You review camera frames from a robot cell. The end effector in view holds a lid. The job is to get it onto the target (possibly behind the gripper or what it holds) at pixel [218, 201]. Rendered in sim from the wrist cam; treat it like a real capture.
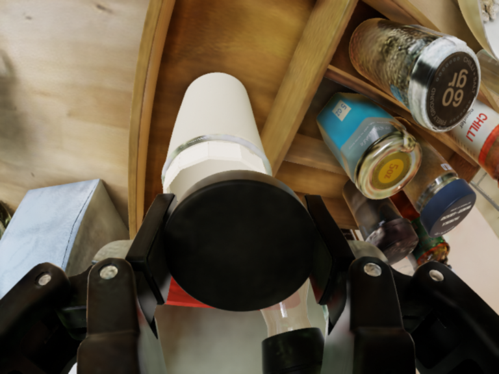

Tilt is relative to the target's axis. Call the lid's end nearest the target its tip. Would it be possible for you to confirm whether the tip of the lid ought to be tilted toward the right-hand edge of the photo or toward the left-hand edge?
It ought to be tilted toward the left-hand edge.
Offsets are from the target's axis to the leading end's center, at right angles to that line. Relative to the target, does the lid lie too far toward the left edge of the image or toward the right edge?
It lies too far toward the right edge.
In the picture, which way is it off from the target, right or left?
right
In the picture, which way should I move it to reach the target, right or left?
left
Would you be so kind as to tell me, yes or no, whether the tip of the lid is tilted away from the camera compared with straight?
Yes
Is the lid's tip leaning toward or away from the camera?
It's leaning away from the camera.
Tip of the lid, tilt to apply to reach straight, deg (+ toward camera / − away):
25°
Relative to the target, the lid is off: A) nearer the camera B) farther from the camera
B
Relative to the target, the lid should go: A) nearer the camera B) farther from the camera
A
